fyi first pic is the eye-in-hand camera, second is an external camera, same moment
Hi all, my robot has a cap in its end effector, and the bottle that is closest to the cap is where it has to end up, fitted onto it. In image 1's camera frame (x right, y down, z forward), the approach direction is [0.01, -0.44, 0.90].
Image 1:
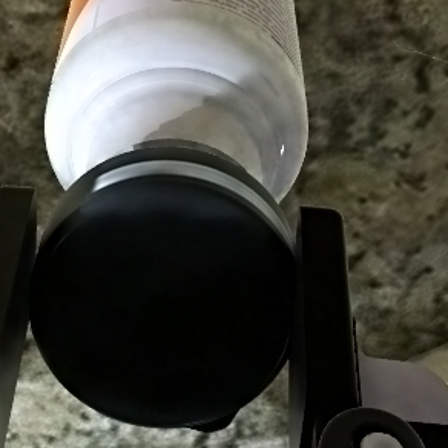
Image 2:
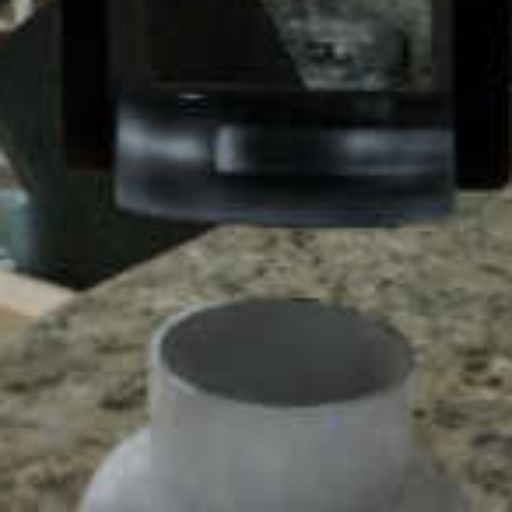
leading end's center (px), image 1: x=167, y=264
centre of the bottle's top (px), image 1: x=171, y=215
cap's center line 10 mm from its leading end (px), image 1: x=165, y=298
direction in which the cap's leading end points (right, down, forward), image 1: [0.01, -0.24, 0.97]
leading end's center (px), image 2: x=284, y=207
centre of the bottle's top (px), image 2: x=280, y=347
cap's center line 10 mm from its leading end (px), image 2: x=286, y=123
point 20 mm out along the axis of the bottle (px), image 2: x=284, y=187
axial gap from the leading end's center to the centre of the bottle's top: 16 mm
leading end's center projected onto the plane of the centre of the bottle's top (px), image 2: x=281, y=334
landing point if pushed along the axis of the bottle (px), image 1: x=171, y=198
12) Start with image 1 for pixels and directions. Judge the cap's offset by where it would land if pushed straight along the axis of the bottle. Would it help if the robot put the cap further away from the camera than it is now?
Yes
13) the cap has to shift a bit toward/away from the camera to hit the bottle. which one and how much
away, 4 mm
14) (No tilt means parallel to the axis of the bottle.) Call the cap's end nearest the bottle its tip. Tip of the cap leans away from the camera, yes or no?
Yes
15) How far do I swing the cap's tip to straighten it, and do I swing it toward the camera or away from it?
12°, toward the camera
